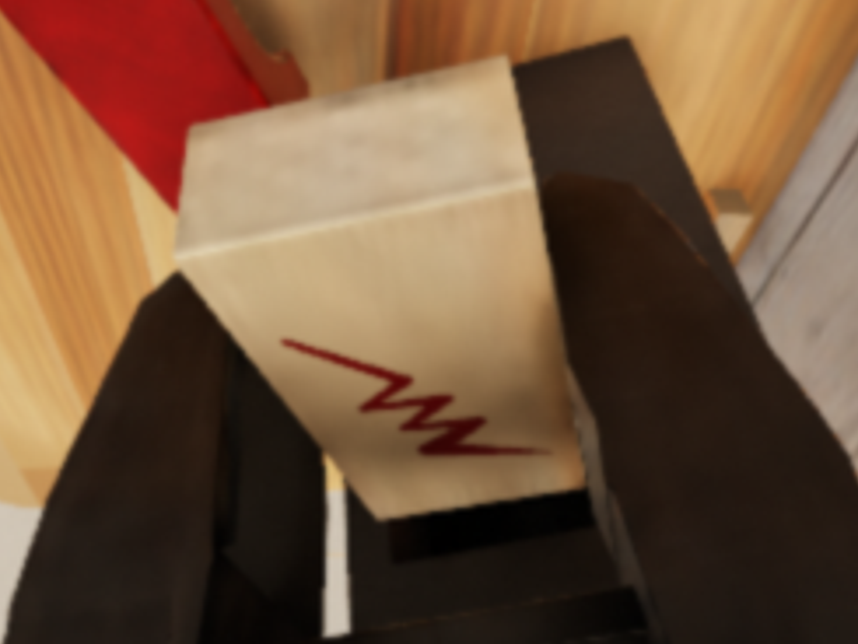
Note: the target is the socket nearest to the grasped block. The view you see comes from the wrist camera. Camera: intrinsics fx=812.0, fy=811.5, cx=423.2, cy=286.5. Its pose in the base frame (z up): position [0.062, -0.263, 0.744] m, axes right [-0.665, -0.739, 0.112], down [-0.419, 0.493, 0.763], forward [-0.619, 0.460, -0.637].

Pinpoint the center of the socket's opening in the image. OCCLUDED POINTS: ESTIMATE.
[487, 485]
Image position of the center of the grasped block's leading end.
[474, 453]
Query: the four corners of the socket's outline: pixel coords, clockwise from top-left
[382, 451], [577, 410], [605, 524], [391, 565]
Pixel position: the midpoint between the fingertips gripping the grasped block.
[416, 288]
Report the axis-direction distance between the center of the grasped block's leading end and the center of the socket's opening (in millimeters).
10.5 mm
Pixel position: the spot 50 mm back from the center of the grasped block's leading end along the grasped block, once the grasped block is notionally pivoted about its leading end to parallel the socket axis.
[370, 210]
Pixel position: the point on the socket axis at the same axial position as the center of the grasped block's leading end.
[473, 453]
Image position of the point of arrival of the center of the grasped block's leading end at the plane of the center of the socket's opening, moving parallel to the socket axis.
[488, 485]
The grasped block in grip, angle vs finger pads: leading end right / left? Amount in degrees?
0°
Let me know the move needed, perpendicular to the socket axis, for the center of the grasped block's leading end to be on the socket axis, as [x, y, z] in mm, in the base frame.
[0.1, 0.1, 0.0]
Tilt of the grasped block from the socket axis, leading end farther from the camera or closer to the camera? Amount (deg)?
farther, 4°
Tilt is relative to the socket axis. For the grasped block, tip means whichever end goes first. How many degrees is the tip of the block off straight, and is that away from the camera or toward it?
4°, away from the camera
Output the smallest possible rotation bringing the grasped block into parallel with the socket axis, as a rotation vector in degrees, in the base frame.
[2, 3, 1]
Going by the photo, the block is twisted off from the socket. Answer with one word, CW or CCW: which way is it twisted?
CW
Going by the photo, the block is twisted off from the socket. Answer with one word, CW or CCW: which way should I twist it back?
CCW
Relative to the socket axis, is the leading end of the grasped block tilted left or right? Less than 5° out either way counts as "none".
none
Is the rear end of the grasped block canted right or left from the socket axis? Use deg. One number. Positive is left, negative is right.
0
